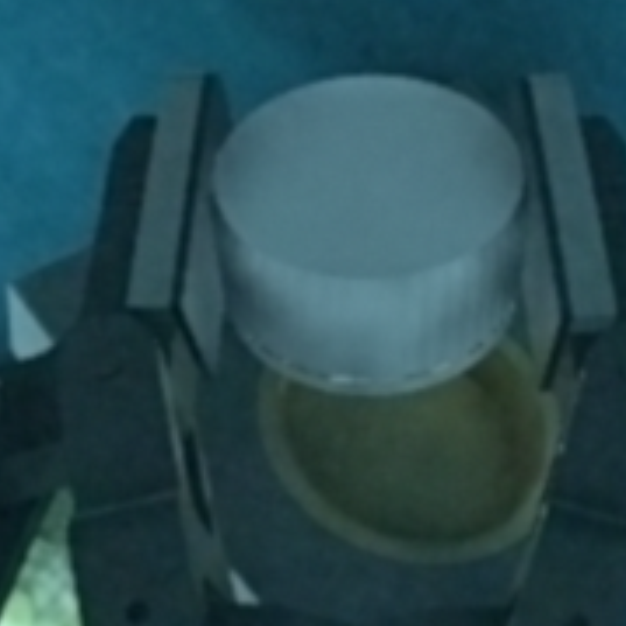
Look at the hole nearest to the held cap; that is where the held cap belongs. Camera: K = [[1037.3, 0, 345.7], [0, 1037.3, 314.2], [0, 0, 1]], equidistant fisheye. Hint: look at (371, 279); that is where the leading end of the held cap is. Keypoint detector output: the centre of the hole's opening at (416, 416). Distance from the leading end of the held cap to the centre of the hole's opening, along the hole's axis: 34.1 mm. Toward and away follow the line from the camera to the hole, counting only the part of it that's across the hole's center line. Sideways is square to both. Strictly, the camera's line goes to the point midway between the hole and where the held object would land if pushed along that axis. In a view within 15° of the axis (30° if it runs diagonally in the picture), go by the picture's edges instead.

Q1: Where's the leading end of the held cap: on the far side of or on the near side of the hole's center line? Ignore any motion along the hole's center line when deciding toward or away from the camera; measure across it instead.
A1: Near side

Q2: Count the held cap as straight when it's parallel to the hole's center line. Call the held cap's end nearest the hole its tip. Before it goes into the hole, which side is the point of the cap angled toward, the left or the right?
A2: It's angled toward the right.

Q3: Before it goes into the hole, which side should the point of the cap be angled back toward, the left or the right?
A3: It should be angled back toward the left.

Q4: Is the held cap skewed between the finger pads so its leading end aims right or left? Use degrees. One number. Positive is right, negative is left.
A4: -0.6
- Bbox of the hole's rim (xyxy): [279, 306, 547, 543]
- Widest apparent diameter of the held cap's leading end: 291 px
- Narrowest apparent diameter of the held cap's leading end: 213 px
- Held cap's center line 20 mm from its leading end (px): (368, 172)
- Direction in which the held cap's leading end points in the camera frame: [0.04, 0.66, 0.75]
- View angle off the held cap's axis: 43.1°
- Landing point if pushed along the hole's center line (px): (324, 408)
